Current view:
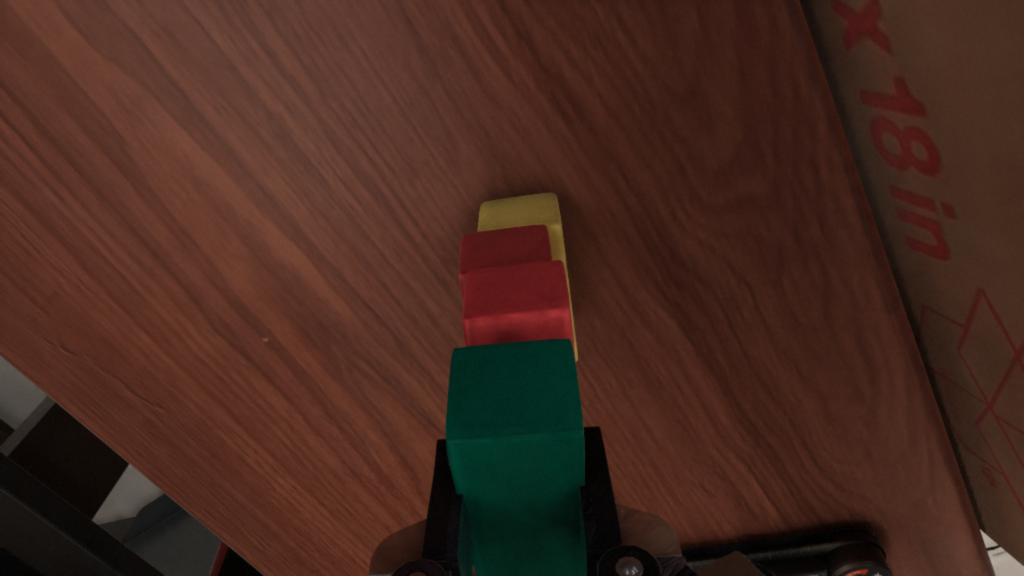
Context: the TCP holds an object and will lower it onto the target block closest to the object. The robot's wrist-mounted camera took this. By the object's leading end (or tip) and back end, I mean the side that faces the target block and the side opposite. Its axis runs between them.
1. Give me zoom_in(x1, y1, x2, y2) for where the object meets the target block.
zoom_in(310, 216, 670, 576)
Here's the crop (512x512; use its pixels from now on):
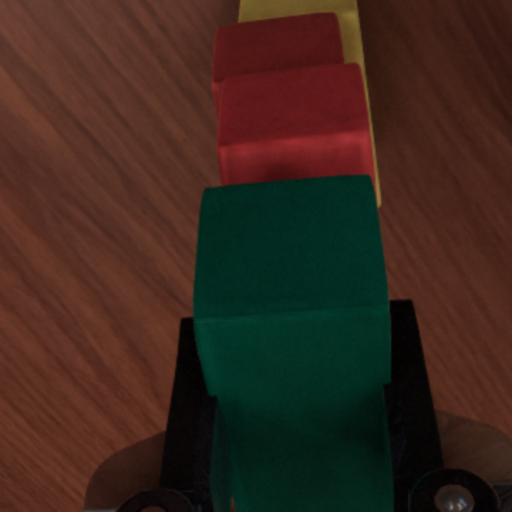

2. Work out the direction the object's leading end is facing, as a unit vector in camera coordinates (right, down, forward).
[-0.03, -0.62, 0.79]

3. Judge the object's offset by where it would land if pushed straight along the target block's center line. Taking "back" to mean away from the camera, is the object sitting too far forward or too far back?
too far forward

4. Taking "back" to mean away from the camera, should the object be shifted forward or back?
back

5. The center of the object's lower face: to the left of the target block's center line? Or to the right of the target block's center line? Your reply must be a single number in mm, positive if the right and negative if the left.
-1.8

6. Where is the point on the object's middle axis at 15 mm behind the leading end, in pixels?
(303, 361)

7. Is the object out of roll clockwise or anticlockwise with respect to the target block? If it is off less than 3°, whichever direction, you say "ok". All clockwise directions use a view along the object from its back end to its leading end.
ok

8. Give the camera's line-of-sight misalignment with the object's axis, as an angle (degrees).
50

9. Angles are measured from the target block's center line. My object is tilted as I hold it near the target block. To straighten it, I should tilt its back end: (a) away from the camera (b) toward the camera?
b

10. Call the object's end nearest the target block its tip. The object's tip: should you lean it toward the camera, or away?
away

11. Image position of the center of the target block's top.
(308, 267)

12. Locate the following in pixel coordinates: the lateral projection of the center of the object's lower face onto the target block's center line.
(309, 302)

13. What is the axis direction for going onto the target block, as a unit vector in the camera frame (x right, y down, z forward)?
[-0.01, -0.50, 0.87]

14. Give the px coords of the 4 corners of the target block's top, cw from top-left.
(211, 148), (373, 132), (392, 369), (253, 381)

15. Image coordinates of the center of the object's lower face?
(299, 294)

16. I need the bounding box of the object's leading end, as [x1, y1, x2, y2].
[200, 170, 380, 394]

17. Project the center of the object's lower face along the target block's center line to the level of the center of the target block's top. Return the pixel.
(299, 259)

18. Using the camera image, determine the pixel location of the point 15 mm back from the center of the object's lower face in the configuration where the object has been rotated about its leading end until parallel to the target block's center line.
(301, 353)
